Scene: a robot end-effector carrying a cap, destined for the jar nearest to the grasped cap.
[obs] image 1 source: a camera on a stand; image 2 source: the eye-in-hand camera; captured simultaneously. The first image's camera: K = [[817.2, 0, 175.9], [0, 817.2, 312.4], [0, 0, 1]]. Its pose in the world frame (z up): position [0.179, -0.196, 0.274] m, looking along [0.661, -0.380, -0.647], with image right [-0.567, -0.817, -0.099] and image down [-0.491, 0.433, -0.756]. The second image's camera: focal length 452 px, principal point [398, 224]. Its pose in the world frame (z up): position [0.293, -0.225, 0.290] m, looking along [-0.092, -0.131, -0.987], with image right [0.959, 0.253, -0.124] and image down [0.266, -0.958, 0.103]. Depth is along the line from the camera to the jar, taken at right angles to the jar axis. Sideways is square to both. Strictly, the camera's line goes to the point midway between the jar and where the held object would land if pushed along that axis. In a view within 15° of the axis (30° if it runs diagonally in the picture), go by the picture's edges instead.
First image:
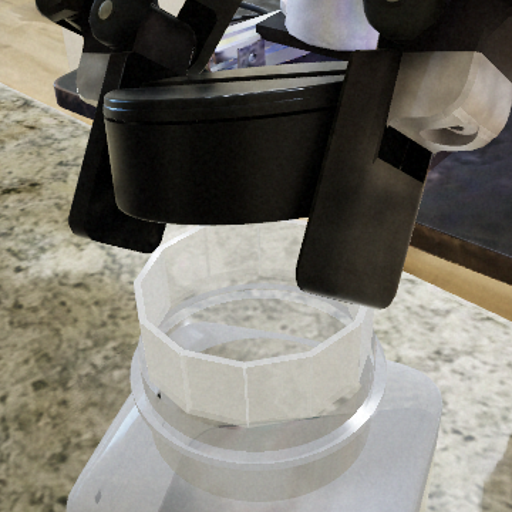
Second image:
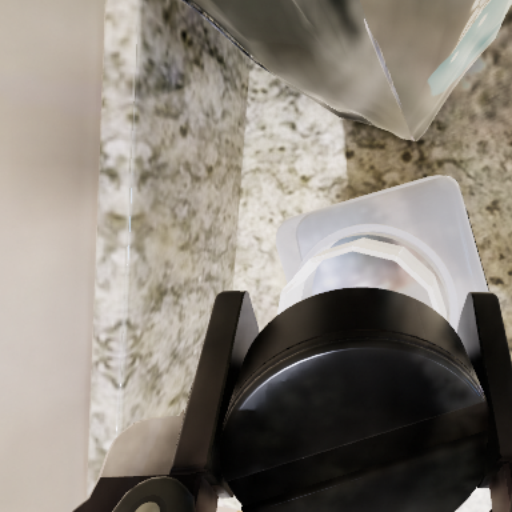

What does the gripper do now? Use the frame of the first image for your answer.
Tilt the cap's tail end 20.0° nearer to the camera, pivoting on its leading end. Move the cap 2 mm to the left and 8 mm nearer to the camera. Then slide it straight on.
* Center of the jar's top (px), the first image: [252, 282]
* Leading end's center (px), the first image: [255, 189]
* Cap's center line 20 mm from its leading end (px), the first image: [247, 80]
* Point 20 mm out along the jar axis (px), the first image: [247, 195]
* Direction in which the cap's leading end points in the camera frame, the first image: [0.10, 0.93, 0.35]
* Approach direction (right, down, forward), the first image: [0.10, 0.76, 0.65]
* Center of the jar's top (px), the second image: [357, 332]
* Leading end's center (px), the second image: [357, 386]
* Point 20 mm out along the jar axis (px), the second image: [338, 363]
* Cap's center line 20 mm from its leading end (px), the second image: [360, 457]
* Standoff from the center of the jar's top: 16 mm
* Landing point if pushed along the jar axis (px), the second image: [370, 358]
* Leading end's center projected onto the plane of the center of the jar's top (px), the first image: [258, 258]
